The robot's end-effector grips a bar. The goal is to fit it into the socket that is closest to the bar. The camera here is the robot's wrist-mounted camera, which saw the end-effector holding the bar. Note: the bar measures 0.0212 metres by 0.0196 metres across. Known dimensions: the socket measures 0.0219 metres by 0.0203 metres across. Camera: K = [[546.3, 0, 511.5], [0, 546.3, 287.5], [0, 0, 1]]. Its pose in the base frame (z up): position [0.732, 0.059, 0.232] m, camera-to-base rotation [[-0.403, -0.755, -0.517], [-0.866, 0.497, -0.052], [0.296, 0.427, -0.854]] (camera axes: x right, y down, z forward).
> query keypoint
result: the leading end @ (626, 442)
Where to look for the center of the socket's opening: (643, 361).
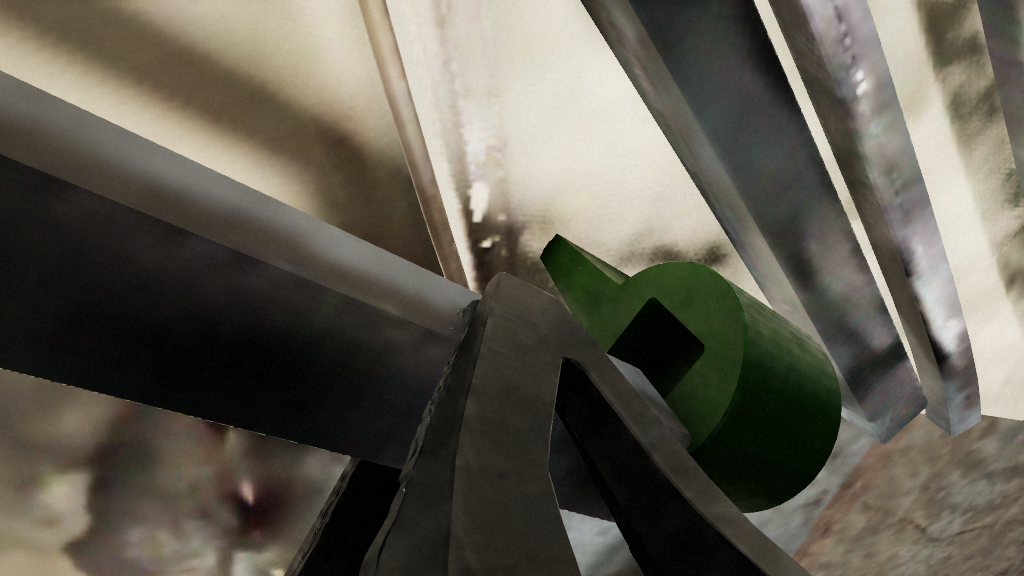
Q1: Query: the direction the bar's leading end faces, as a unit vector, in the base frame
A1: [-0.86, -0.51, -0.03]
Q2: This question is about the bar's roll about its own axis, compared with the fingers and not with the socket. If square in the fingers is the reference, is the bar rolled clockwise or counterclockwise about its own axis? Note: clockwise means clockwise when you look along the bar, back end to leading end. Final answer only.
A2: counterclockwise
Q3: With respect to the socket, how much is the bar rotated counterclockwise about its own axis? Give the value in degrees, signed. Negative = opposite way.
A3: -1.1
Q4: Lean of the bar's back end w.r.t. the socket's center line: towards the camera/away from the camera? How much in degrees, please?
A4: towards, 1.4°
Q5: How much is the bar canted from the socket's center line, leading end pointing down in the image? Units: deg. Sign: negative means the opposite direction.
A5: -0.5
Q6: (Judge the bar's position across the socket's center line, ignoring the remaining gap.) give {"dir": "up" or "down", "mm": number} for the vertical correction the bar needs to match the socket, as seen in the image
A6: {"dir": "up", "mm": 15}
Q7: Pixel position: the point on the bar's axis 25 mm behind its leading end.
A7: (519, 403)
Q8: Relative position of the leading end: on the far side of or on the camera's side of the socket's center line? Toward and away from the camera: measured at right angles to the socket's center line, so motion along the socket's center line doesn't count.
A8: camera's side
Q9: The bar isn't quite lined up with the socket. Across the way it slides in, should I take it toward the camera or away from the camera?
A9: away
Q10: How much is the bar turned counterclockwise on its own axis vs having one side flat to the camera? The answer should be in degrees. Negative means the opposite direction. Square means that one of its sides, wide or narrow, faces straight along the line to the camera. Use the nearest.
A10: -30.9
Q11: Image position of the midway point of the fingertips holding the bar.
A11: (465, 361)
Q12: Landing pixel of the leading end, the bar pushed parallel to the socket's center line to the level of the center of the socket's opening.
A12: (641, 448)
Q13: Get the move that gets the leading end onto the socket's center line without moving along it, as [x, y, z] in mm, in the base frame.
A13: [5.8, -9.8, -12.9]
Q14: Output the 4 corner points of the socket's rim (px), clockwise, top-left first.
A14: (652, 294), (707, 348), (633, 436), (590, 372)
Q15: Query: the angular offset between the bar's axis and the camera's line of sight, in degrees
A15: 43.8°
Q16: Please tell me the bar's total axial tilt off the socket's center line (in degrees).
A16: 1.5°
